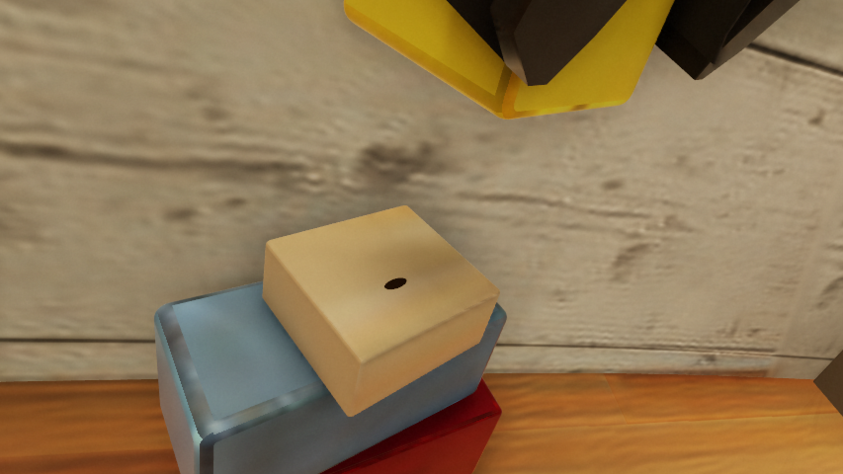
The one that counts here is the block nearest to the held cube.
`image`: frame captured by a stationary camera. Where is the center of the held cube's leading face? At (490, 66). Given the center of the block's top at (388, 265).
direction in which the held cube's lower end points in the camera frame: [-0.30, 0.83, 0.48]
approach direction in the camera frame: [-0.30, 0.82, 0.49]

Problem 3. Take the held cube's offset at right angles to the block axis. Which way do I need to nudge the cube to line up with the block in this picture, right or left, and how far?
Left, 7.0 mm

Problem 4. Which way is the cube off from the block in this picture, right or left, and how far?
Right, 7.0 mm

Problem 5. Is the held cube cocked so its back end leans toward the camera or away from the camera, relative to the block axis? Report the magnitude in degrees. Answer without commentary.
away, 1 degree

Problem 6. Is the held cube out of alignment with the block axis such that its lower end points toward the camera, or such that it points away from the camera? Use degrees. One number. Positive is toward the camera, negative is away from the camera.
1
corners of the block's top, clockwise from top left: (263, 238), (406, 201), (504, 290), (361, 363)

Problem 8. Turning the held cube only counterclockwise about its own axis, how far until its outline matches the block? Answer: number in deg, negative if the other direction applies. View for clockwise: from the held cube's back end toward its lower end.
-1
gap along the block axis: 39.6 mm

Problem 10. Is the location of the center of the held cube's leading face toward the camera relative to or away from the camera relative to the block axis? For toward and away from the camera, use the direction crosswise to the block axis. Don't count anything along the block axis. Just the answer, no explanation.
toward

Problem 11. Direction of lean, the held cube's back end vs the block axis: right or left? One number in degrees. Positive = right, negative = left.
0
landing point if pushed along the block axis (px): (426, 281)
